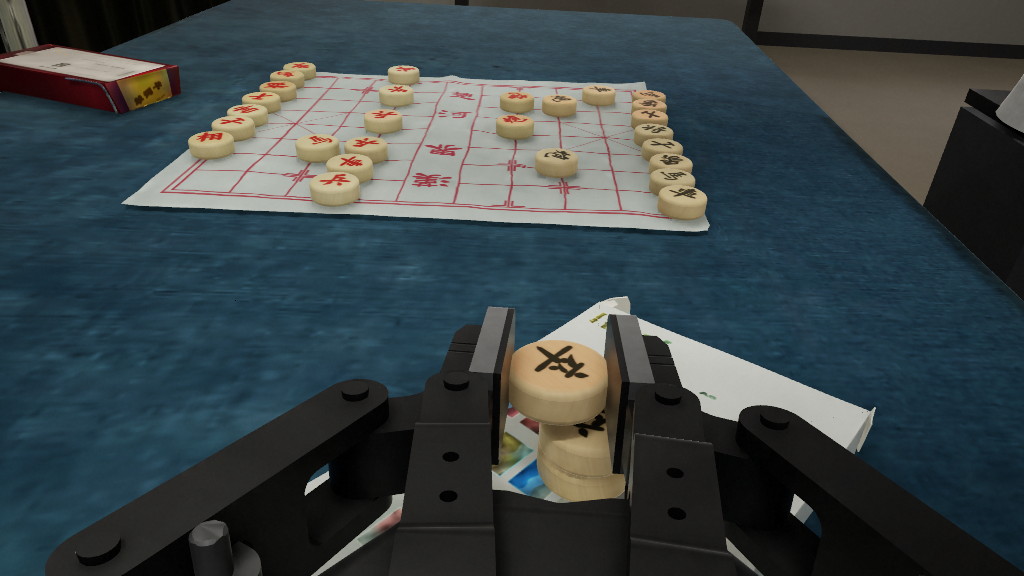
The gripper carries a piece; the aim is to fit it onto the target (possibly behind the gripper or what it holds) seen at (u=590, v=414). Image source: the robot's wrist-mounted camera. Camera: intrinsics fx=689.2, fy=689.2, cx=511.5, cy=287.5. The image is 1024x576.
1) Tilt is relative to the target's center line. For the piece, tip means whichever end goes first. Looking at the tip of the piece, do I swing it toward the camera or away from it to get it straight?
Away
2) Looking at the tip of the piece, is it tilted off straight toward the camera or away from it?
Toward
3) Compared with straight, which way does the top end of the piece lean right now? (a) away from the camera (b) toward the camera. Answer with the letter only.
a
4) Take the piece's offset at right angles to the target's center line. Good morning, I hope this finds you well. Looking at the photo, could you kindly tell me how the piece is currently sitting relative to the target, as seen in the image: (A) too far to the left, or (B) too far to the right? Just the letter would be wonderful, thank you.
A
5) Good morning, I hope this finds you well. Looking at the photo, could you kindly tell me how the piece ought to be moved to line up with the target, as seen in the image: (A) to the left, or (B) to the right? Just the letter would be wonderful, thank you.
B
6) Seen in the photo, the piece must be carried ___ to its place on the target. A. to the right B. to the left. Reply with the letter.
A
